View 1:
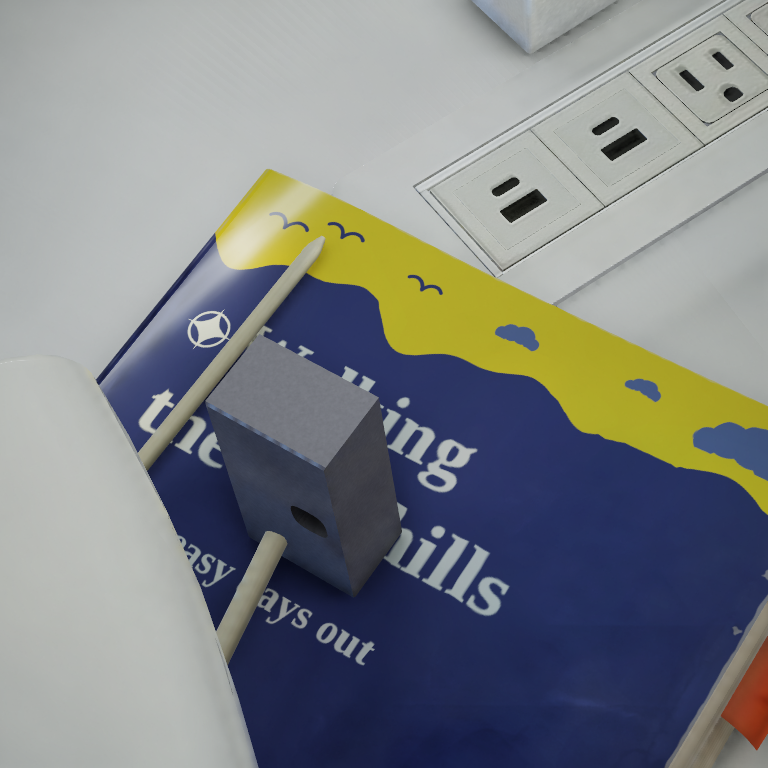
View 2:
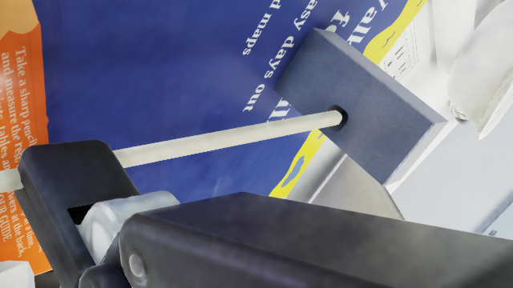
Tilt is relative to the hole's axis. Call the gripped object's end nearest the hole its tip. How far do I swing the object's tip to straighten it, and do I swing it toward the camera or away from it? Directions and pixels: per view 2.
10°, away from the camera

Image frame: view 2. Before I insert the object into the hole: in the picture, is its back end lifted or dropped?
Dropped

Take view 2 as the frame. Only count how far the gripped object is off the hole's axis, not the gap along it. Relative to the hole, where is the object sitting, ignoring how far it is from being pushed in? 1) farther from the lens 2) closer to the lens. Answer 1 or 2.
2
